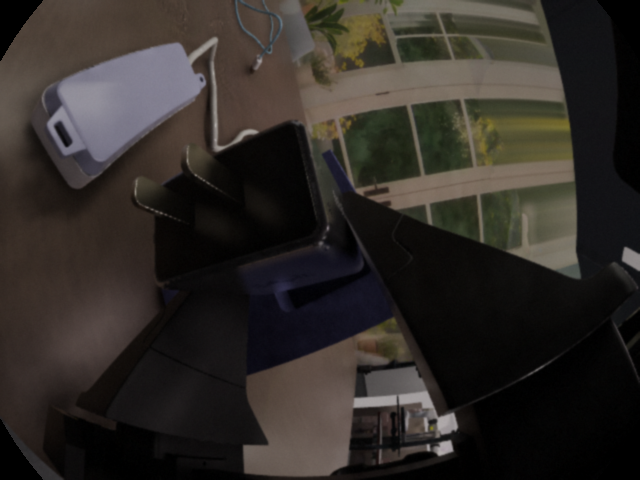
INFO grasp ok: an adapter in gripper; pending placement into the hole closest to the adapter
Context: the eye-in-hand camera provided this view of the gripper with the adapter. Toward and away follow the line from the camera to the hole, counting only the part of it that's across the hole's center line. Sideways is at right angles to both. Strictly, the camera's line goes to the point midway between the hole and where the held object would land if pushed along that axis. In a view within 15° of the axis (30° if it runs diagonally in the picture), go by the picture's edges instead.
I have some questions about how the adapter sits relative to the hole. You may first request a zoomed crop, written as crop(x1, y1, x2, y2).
crop(120, 120, 420, 420)
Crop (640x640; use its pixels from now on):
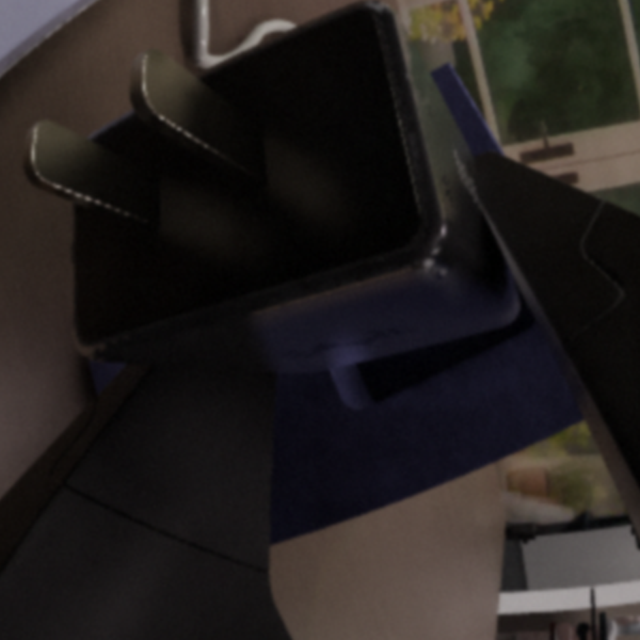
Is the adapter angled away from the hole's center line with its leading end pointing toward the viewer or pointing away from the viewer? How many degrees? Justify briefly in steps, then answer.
Leading end at (390, 277)
50 mm back along its center line: (216, 187)
If it were straight, that would be at (225, 191)
The difference has a component of 10.0 px away from the viewer
At about 7.74 px/mm, that's 10.0 / 7.74 = 1.3 mm
Its rear end leans asin(1.3 / 50) = 1° that way, so its leading end points toward the viewer
Final answer: 1° toward
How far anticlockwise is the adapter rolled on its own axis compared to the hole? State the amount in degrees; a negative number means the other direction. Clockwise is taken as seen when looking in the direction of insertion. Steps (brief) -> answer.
Across its leading end, its midline runs from (376, 207) to (405, 352)
Matched to the hole, that would run from (362, 213) to (420, 346)
So it's rolled about 12° clockwise
Final answer: -12
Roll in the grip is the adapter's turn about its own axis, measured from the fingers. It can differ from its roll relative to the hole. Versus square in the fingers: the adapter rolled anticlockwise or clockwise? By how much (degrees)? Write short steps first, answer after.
Across its leading end, its midline runs from (376, 207) to (405, 352)
Square in the fingers, that would run from (370, 210) to (411, 350)
So it's rolled about 5° clockwise
Final answer: 5° clockwise
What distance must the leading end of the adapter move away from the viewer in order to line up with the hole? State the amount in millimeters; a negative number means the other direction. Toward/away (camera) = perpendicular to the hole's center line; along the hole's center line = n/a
-2.4
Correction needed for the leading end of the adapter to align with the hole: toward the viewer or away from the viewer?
toward
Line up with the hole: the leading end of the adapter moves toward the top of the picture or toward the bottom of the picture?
down
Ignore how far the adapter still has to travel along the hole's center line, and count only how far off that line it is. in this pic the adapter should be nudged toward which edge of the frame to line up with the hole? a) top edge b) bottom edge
b
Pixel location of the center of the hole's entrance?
(413, 306)
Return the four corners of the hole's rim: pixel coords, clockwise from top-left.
(298, 292), (479, 195), (544, 321), (348, 415)
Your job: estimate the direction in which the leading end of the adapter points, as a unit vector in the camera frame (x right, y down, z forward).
[0.27, 0.21, 0.94]
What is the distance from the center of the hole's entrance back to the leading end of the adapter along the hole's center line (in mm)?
12.6
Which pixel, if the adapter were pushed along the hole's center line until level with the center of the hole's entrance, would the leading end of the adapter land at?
(409, 287)
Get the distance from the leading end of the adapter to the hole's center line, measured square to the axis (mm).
3.9
